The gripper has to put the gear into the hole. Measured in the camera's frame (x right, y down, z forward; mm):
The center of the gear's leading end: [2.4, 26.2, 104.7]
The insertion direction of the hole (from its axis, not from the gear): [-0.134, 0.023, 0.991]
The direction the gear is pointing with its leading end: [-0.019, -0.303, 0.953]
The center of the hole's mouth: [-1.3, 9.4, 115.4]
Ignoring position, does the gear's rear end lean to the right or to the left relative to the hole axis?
Left
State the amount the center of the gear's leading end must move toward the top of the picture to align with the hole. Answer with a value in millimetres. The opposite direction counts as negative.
+17.1
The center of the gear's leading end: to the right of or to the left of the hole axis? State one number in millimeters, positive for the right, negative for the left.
+2.4
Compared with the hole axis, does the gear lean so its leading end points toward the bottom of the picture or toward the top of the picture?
Up
